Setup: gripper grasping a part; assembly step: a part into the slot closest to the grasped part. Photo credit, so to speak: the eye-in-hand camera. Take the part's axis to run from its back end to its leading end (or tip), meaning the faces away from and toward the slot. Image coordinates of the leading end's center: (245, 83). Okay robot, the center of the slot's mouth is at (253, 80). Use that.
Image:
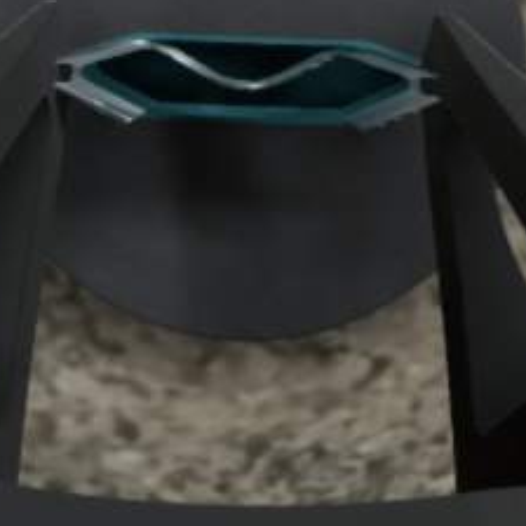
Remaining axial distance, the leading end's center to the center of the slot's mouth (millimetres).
Hard to tell from nearly end-on: roughly 0 to 9 mm. A side view would help.

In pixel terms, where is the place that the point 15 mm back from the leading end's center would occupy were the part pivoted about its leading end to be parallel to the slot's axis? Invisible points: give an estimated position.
(247, 96)

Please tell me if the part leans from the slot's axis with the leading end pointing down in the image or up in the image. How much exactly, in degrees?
6° down

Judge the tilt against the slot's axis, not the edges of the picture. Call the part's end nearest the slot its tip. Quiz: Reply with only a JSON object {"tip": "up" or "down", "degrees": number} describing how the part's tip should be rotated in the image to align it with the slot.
{"tip": "up", "degrees": 6}

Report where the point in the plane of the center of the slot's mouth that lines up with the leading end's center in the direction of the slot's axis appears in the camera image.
(245, 82)

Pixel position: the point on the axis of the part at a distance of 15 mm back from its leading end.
(246, 86)

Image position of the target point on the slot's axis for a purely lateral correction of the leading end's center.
(253, 82)

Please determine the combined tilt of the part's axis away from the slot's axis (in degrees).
6
